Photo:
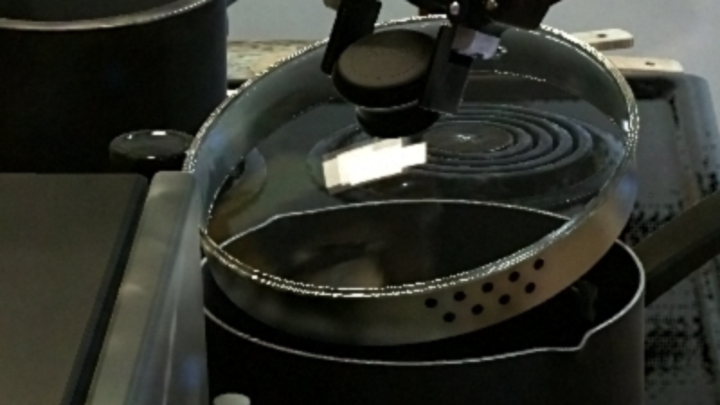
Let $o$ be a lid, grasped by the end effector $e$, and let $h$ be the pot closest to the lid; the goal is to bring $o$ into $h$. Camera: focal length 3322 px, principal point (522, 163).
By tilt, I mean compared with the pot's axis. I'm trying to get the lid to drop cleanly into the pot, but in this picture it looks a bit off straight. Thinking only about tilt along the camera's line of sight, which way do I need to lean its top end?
Away from the camera
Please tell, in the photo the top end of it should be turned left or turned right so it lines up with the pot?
right
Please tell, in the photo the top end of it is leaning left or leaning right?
left
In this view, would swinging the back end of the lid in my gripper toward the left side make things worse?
Yes
